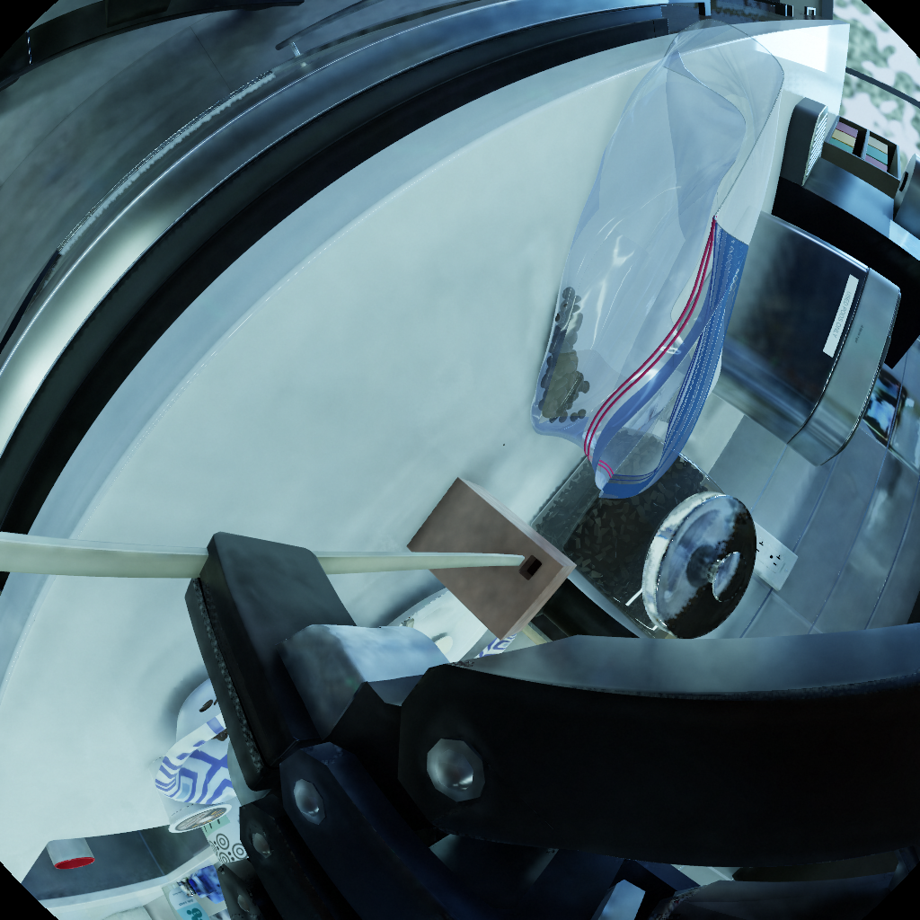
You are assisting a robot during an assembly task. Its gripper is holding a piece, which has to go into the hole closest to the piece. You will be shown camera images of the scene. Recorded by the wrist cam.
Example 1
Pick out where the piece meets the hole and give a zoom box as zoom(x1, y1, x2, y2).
zoom(470, 510, 570, 610)
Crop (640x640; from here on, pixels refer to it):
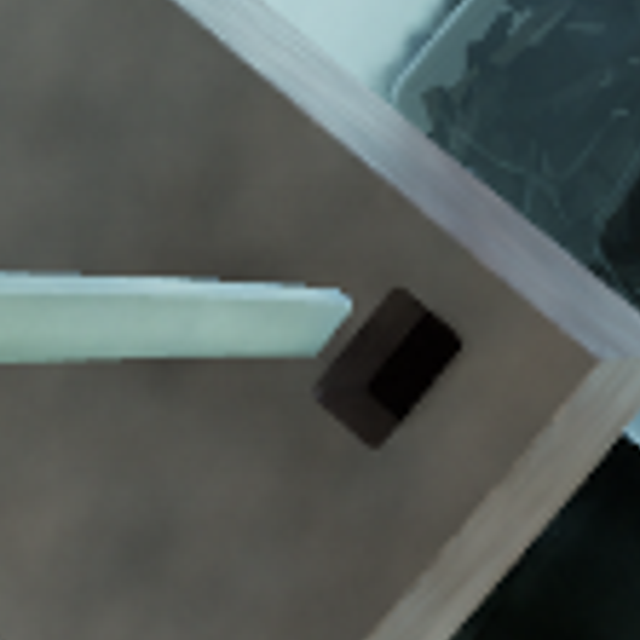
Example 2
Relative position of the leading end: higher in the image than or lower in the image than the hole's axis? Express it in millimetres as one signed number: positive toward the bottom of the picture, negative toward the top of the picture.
-3.8
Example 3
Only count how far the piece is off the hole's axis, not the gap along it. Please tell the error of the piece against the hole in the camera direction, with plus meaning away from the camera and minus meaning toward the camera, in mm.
+3.6 mm
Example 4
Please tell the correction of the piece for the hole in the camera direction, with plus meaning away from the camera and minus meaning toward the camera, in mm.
-3.6 mm
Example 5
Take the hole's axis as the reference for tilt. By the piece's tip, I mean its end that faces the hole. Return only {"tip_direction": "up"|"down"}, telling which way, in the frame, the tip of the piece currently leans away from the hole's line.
{"tip_direction": "up"}
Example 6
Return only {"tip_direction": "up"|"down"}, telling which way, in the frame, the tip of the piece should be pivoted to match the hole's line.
{"tip_direction": "down"}
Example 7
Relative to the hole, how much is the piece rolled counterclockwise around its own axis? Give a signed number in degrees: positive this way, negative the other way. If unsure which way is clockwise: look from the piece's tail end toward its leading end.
2
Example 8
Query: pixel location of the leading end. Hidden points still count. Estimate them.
[326, 322]
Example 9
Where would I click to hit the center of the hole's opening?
[386, 368]
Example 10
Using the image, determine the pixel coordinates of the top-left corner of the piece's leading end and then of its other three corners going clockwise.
[336, 287], [355, 302], [316, 356], [297, 341]
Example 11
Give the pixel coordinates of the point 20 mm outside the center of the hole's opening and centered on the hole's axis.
[306, 372]
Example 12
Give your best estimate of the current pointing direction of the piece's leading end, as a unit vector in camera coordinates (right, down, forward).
[0.44, 0.19, 0.88]
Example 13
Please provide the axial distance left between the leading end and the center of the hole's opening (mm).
4.1
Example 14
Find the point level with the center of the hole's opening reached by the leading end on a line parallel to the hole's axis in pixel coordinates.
[342, 322]
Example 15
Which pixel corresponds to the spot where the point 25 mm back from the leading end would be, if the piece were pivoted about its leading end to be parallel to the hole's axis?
[215, 322]
